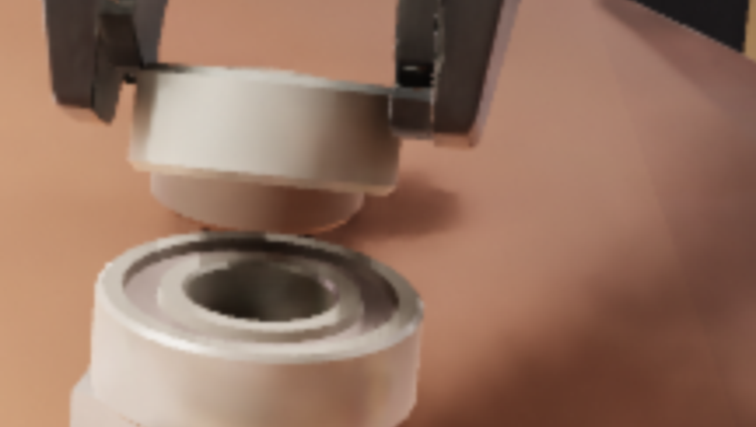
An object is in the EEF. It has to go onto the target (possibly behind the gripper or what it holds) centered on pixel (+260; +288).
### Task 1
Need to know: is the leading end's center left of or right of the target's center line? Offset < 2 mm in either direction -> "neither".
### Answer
neither
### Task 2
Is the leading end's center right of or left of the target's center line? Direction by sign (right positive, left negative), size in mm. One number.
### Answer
-0.4
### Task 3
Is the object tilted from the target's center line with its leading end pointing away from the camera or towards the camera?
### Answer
Towards
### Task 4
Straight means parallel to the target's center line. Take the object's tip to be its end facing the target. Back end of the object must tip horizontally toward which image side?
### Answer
Left
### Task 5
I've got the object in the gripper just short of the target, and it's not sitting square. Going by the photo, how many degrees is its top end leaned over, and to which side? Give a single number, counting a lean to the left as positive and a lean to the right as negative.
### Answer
-2°
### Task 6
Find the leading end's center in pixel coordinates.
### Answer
(261, 182)
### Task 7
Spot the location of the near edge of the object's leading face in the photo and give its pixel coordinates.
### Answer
(263, 184)
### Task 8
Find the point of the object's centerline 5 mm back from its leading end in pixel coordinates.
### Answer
(269, 106)
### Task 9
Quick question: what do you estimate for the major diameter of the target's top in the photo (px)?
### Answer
329
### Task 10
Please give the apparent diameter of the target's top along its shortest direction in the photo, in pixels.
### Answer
124
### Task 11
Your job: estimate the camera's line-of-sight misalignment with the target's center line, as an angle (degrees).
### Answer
68
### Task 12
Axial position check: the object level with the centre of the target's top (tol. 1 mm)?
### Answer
No
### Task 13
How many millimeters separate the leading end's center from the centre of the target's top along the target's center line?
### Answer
6.8 mm
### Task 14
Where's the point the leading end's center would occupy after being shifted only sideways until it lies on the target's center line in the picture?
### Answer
(266, 190)
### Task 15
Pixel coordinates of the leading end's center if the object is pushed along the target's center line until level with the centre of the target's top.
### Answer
(255, 279)
